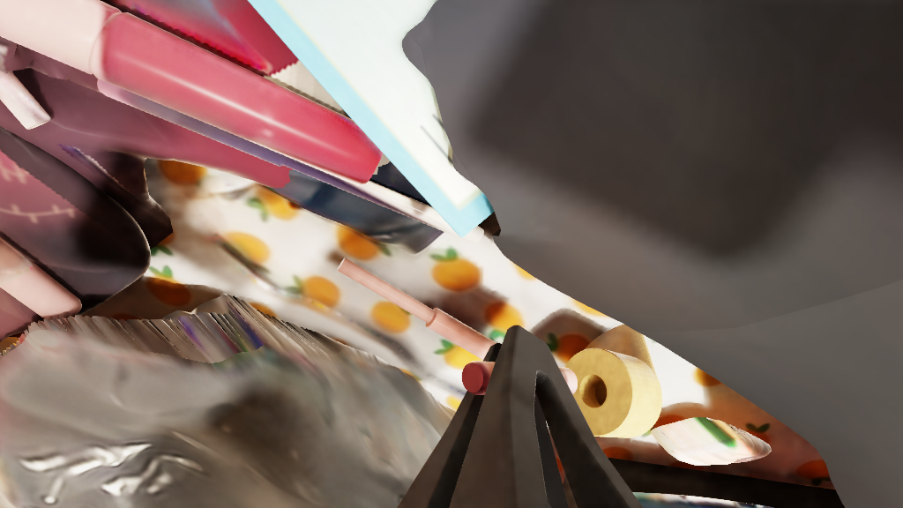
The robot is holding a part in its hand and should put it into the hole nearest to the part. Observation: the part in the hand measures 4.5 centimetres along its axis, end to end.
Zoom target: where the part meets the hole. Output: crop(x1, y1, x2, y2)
crop(530, 330, 630, 430)
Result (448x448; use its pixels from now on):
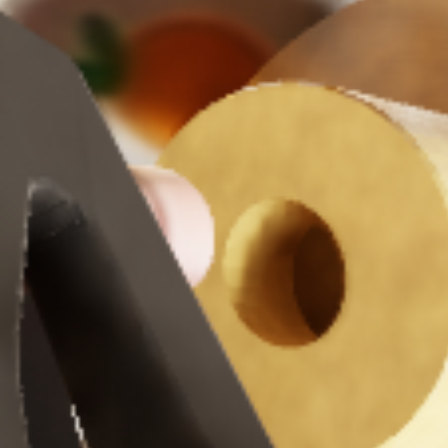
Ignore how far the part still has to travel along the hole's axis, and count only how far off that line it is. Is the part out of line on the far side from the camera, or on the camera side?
On the camera side, 2 mm.
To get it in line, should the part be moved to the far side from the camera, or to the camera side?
To the far side from the camera, 2 mm.
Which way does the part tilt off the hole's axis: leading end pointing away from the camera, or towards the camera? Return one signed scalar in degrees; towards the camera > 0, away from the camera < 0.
-3
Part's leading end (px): (162, 231)
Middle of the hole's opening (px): (283, 272)
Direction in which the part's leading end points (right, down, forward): [0.70, 0.20, 0.69]
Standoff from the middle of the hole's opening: 20 mm
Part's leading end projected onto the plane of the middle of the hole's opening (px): (313, 255)
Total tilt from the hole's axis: 5°
